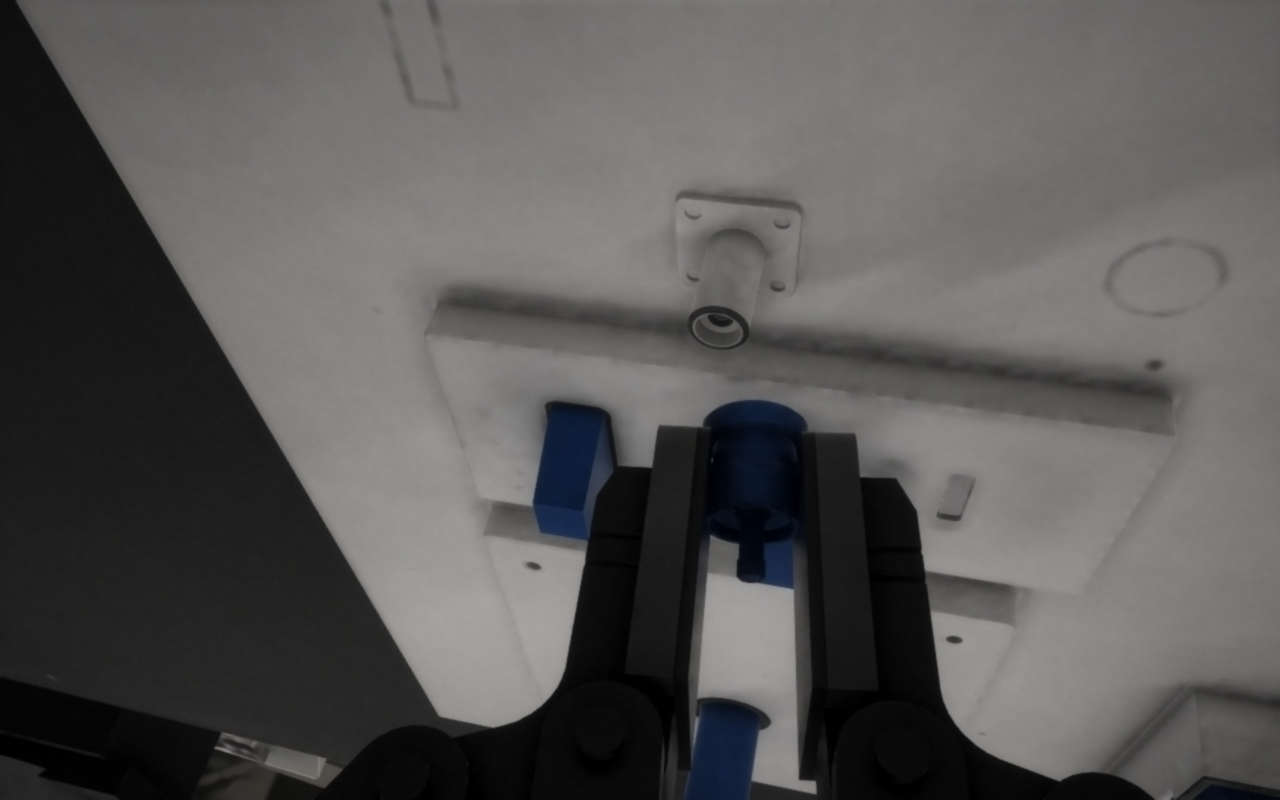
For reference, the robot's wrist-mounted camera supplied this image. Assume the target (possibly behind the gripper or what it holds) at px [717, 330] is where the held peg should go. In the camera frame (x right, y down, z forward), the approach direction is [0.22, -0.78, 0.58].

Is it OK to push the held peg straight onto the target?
Not yet. Tilt the held peg's back end 8 degrees left and 6 degrees toward the camera, pivoting on its leading end. Move the held peg 7.5 mm left and 9.1 mm toward the camera. Then slide it straight on.
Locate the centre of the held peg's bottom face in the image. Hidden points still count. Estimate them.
(755, 425)
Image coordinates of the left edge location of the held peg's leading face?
(702, 420)
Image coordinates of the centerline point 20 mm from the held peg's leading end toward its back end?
(751, 562)
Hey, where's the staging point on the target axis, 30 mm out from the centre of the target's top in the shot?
(673, 521)
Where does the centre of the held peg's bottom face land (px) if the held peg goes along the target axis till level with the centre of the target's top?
(763, 382)
